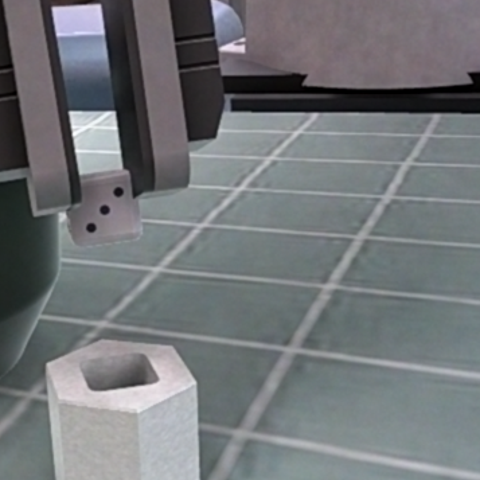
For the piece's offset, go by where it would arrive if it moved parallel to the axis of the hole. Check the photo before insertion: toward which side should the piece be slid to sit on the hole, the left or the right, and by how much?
The right, 1 mm
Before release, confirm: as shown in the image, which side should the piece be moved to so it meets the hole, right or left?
Right
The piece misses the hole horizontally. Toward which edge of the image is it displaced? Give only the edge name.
left
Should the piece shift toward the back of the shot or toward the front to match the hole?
Toward the front
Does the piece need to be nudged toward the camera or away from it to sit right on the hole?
Toward it
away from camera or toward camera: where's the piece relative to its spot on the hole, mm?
away from camera, 2 mm
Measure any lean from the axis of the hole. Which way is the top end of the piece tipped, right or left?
It's tipped left.
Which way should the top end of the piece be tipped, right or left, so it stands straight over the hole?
It should be tipped right.
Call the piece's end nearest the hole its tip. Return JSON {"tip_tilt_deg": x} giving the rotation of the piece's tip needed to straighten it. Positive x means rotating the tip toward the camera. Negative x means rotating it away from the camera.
{"tip_tilt_deg": -14}
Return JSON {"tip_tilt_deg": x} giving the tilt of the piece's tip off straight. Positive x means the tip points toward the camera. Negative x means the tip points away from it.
{"tip_tilt_deg": 14}
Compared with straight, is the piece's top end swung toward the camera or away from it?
The top end is swung away from the camera.
